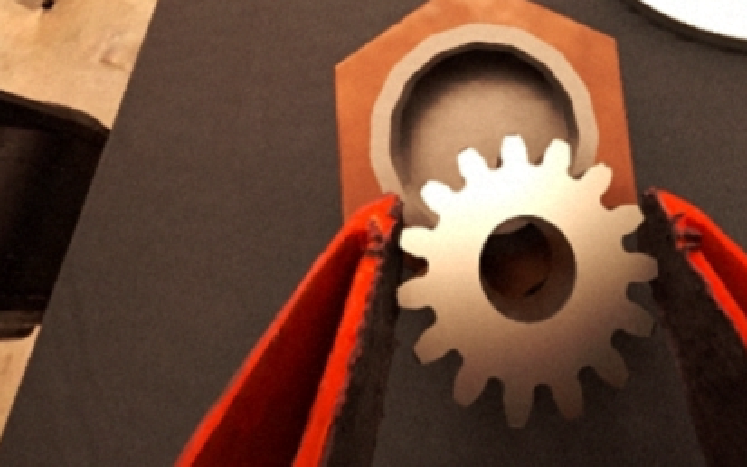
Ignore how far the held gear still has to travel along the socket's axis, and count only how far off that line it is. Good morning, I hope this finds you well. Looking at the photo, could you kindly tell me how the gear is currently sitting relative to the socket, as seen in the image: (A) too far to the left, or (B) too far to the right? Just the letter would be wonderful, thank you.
B
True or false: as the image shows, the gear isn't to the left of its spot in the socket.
True
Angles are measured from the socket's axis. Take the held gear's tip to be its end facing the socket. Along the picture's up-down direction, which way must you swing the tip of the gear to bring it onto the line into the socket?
Upward
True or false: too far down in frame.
True
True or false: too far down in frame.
True
